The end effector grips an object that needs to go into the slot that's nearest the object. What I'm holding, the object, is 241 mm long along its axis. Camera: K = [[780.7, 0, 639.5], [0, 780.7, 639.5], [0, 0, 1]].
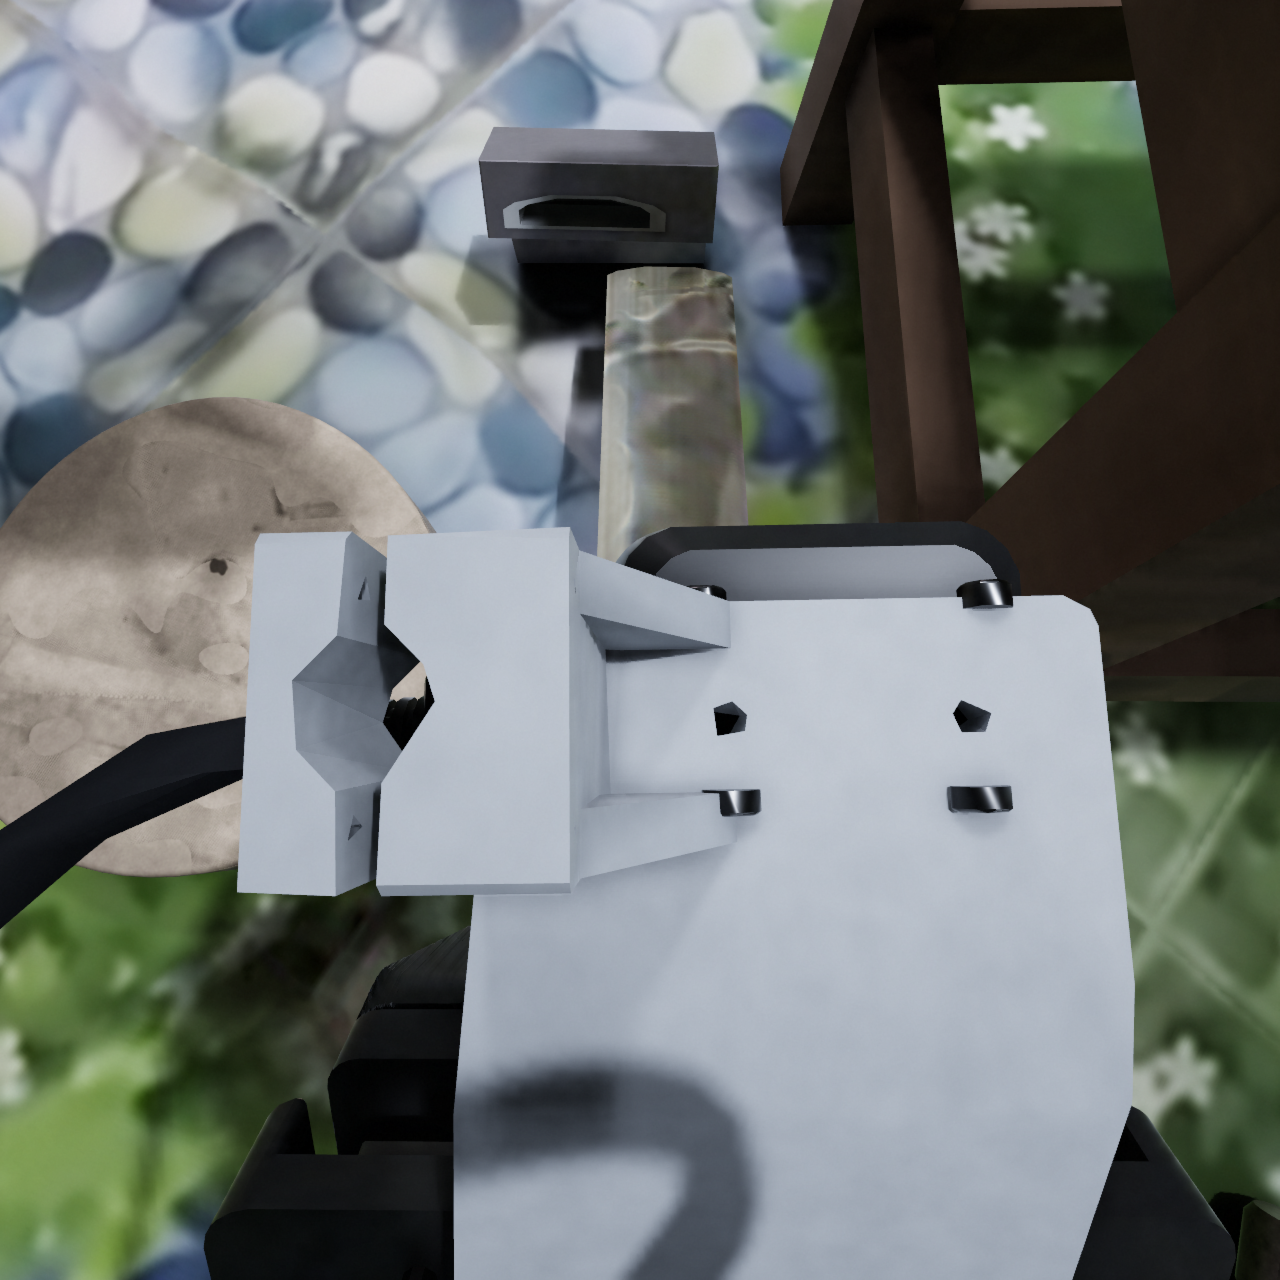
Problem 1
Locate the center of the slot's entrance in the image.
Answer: [584, 213]
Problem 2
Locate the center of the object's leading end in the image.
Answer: [669, 277]
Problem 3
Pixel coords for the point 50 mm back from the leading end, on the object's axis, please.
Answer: [671, 373]
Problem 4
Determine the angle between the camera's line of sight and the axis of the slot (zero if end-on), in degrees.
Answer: 20.1 degrees
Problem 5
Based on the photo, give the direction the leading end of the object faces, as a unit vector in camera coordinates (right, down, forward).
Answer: [0.01, -0.88, 0.48]
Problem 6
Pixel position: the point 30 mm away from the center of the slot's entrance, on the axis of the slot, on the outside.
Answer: [578, 247]
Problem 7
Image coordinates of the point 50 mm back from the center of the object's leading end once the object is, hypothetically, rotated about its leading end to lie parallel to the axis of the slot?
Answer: [670, 343]
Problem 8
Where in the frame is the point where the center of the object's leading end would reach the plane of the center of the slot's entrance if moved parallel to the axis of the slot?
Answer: [669, 270]
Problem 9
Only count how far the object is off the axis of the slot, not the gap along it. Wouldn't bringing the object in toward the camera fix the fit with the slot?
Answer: Yes
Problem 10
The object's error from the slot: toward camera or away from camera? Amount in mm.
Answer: Away from camera, 17 mm.
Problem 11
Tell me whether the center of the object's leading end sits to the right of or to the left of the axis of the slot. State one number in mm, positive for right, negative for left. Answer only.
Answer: 33
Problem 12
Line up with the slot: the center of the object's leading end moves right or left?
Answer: left
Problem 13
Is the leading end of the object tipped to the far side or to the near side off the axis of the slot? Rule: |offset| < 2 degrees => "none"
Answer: near side
